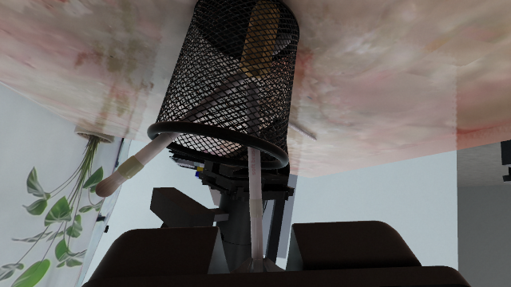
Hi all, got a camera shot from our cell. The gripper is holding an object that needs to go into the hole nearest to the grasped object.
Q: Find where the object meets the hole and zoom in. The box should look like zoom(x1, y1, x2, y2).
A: zoom(200, 30, 300, 130)
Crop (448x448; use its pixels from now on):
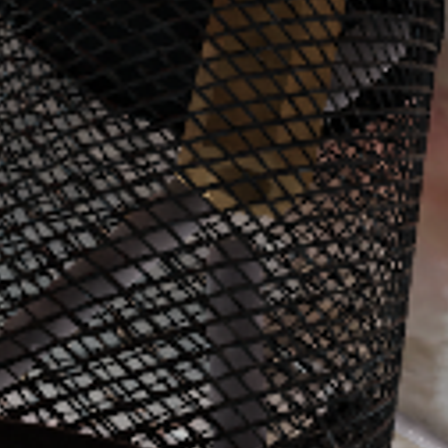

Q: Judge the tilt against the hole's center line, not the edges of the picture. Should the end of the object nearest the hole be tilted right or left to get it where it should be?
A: right

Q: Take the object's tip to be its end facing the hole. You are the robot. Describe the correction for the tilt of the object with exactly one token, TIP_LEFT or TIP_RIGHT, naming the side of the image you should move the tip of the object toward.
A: TIP_RIGHT

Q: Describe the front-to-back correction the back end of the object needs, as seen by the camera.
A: Leaning toward the camera

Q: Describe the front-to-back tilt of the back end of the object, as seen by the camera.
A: Leaning away from the camera

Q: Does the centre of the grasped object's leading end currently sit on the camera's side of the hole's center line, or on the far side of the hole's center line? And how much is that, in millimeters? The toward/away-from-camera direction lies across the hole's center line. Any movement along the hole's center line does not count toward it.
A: Camera's side, 1.8 mm

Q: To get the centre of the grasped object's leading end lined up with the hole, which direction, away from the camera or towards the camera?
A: Away

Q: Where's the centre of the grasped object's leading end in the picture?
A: (232,237)

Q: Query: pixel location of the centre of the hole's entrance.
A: (241,183)

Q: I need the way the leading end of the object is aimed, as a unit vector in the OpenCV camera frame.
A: [-0.03, -1.00, -0.02]

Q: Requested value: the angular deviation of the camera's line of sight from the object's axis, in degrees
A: 77°

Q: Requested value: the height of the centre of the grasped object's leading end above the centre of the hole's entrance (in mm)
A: 8.9 mm

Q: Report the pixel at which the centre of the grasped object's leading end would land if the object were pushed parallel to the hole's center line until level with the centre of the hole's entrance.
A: (245,177)

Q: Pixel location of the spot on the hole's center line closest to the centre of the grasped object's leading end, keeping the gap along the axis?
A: (229,243)
